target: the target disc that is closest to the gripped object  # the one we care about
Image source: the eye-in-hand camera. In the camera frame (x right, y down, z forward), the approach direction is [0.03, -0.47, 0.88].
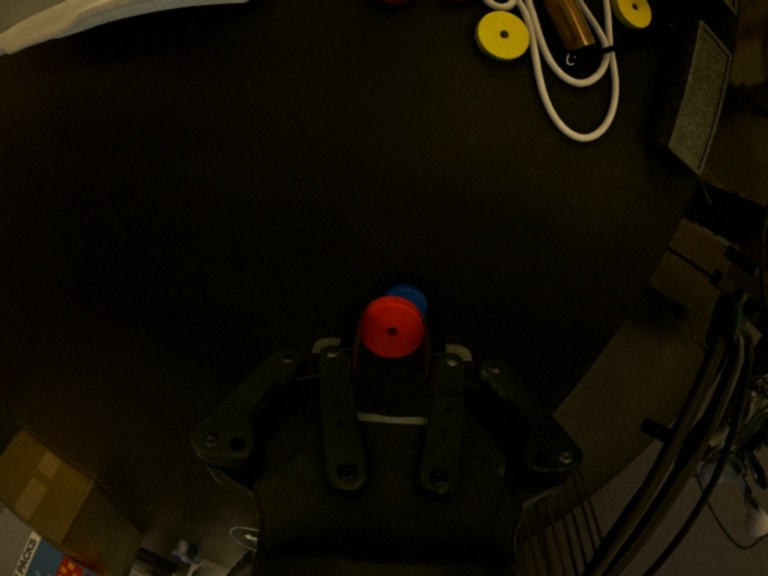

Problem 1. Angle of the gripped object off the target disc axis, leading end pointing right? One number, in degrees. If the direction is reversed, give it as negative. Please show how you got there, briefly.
Leading end at [392, 322]
10 mm back along its center line: [392, 332]
If it were straight, that would be at [392, 333]
The difference has a component of 0.1 px right
At about 1.87 px/mm, that's 0.1 / 1.87 = 0.1 mm
Its rear end leans asin(0.1 / 10) = 1° that way, so its leading end points left
So: -1
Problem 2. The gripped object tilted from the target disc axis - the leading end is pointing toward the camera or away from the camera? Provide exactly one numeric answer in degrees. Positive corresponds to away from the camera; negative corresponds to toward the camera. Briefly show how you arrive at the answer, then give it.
If it were straight, the gripped object would be seen about 34° from end-on
It's seen about 32° from end-on
Its rear end leans 34 - 32 = 2° toward the camera, so its leading end points away from the camera
So: 2
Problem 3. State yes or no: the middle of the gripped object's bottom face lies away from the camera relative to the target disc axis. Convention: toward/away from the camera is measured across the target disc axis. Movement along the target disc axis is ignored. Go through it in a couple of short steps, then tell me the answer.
Leading end at [392, 322], target disc at [404, 309]
Gap along the axis ≈ 59.4 mm
Pushed straight on, it lands at [393, 276]
Its miss has a component of 32.9 px toward the camera
Scale that way ≈ 1.19 px/mm
Offset = 32.9 / 1.19 = 27.6 mm
So: No
